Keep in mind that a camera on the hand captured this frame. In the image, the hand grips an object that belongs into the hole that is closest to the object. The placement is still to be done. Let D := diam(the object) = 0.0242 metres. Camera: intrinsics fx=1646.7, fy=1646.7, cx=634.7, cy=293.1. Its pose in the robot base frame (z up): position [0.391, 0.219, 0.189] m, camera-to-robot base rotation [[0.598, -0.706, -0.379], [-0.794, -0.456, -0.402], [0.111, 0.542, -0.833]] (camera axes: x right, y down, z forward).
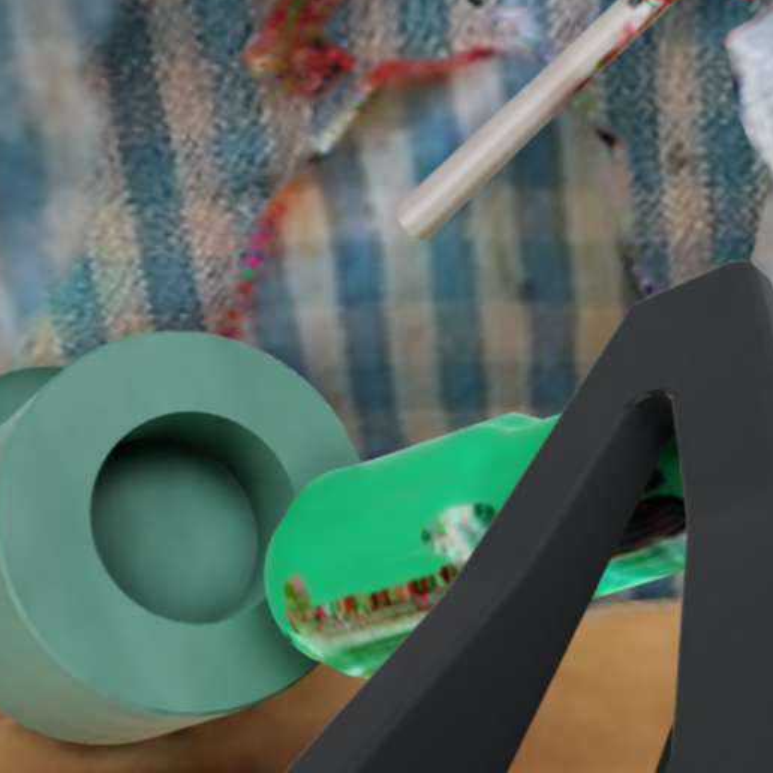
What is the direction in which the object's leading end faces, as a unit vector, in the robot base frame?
[-0.89, 0.18, -0.42]

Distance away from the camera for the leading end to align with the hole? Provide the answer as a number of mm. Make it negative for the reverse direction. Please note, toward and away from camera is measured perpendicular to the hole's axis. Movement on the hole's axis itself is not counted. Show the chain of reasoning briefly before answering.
Leading end at (325,585), hole at (198,515)
Gap along the axis ≈ 3.8 mm
Pushed straight in, it lands at (312,591)
Its miss has a component of 70.3 px farther from the camera
Scale that way ≈ 8.03 px/mm
Offset = 70.3 / 8.03 = 8.8 mm
Answer: -8.8

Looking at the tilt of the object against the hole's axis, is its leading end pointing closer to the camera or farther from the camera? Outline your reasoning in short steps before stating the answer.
Leading end at (325,585)
50 mm back along its center line: (633,481)
If it were straight, that would be at (550,490)
The difference has a component of 86.0 px farther from the camera
At about 8.44 px/mm, that's 86.0 / 8.44 = 10.2 mm
Its rear end leans asin(10.2 / 50) = 12° that way, so its leading end points closer to the camera
Answer: closer

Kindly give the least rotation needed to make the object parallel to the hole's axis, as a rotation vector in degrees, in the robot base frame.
[-6, -6, 9]
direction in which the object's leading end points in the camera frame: [-0.72, 0.31, 0.62]
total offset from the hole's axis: 16.4 mm
